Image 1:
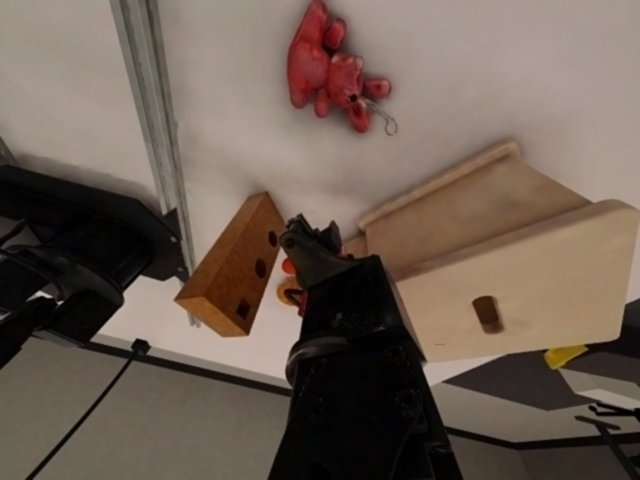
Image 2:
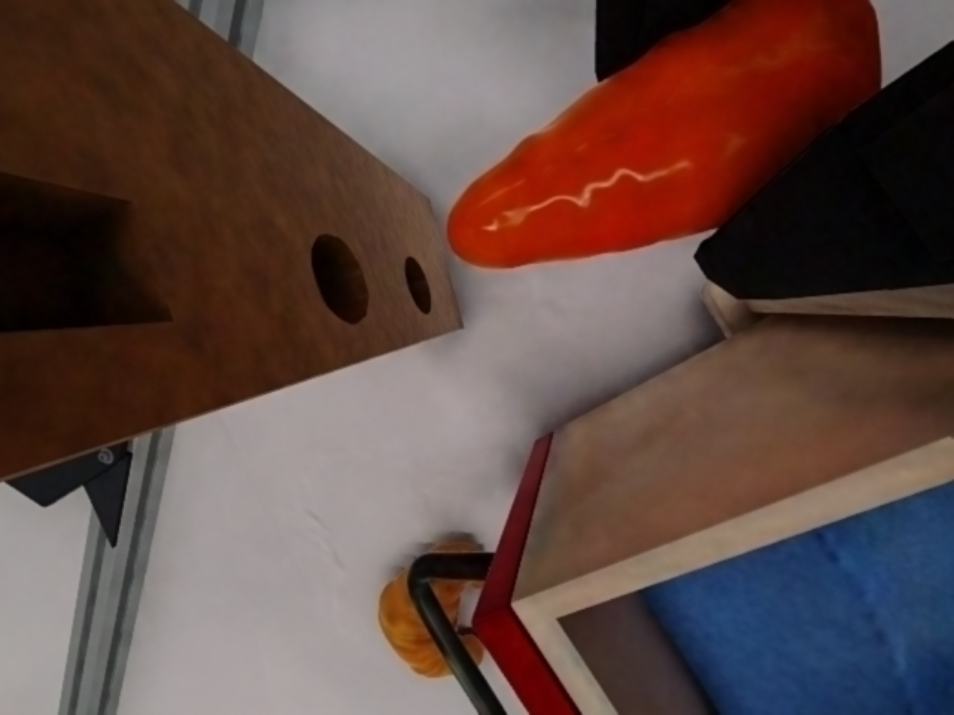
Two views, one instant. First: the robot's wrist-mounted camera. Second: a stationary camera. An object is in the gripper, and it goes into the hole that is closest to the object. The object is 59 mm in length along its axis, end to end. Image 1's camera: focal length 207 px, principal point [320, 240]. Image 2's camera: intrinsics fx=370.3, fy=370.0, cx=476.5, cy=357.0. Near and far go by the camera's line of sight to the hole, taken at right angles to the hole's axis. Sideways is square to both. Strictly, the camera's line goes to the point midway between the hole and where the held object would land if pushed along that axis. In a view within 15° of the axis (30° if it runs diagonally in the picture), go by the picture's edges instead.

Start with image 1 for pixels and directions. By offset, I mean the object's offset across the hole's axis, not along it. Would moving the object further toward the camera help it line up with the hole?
No
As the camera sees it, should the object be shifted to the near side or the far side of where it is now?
the far side
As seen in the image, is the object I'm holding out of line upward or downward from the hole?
downward
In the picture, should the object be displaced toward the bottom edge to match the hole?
No
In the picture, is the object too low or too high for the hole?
It's too low in the picture.
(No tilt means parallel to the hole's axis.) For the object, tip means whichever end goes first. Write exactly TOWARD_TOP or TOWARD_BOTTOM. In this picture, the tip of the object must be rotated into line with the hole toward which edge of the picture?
TOWARD_TOP
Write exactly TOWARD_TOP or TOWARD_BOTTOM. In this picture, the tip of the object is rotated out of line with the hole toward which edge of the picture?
TOWARD_BOTTOM
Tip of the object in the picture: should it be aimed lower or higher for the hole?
higher
